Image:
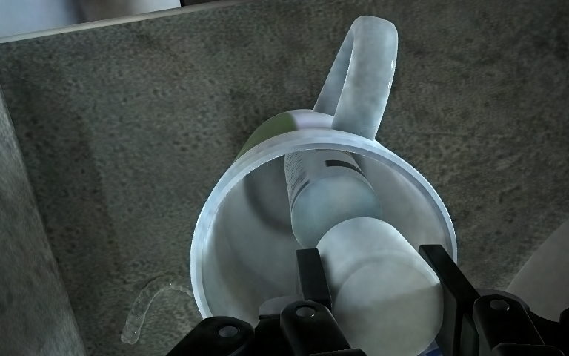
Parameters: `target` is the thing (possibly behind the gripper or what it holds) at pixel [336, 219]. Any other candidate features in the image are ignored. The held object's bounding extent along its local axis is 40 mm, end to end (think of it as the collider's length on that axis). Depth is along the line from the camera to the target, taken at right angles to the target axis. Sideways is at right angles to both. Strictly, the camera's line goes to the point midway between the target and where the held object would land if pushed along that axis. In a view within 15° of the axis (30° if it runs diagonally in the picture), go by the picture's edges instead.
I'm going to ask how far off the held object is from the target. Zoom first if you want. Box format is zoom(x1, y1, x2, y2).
zoom(190, 56, 490, 356)
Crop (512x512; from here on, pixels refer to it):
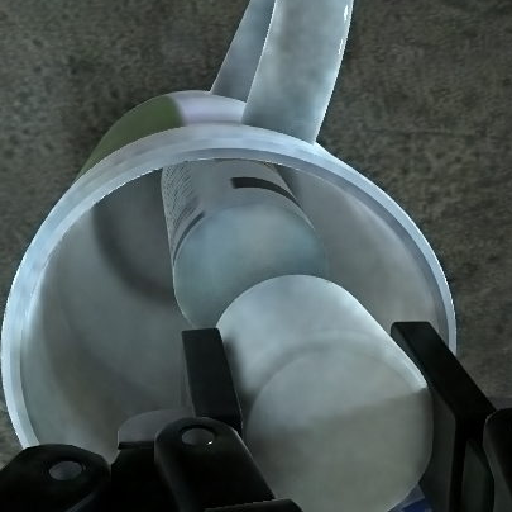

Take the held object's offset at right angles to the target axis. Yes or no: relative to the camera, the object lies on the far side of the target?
Yes

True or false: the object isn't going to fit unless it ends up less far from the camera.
True

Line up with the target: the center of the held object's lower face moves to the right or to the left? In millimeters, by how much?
3 mm left

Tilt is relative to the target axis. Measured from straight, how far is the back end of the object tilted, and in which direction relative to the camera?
8°, toward the camera

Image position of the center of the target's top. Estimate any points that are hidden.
(251, 278)

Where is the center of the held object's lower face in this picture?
(292, 356)

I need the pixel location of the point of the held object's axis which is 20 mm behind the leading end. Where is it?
(311, 391)

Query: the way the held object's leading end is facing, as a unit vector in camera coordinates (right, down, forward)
[-0.02, -0.15, 0.99]

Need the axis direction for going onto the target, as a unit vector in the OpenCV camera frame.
[-0.03, -0.30, 0.95]

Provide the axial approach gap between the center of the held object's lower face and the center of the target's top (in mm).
19

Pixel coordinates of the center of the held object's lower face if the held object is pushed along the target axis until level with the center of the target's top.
(277, 317)

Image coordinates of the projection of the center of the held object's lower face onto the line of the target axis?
(263, 314)
